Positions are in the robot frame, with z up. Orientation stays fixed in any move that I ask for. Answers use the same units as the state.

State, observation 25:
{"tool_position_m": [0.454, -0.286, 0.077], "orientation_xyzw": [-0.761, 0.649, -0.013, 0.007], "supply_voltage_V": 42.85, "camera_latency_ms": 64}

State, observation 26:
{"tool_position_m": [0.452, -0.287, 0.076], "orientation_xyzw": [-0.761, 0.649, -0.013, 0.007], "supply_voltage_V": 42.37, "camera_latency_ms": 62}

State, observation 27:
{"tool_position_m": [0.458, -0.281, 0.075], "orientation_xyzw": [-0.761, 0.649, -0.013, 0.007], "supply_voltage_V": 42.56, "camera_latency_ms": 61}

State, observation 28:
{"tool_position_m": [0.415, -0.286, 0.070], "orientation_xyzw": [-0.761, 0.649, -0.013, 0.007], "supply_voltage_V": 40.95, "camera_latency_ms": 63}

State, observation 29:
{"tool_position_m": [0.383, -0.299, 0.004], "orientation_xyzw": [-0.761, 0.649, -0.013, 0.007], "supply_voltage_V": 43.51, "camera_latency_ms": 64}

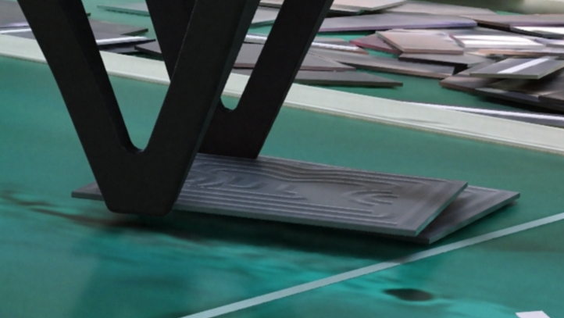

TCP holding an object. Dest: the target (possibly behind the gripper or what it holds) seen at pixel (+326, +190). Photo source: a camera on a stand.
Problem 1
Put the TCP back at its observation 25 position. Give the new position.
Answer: [0.454, -0.286, 0.077]

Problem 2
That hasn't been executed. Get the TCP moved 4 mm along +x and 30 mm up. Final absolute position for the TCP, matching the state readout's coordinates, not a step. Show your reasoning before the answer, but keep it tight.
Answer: Now at [0.383, -0.299, 0.004]
Move by [0.004, 0.000, 0.030]
x: 0.383 + 0.004 = 0.387
y: -0.299 + 0.000 = -0.299
z: 0.004 + 0.030 = 0.034
=> [0.387, -0.299, 0.034]
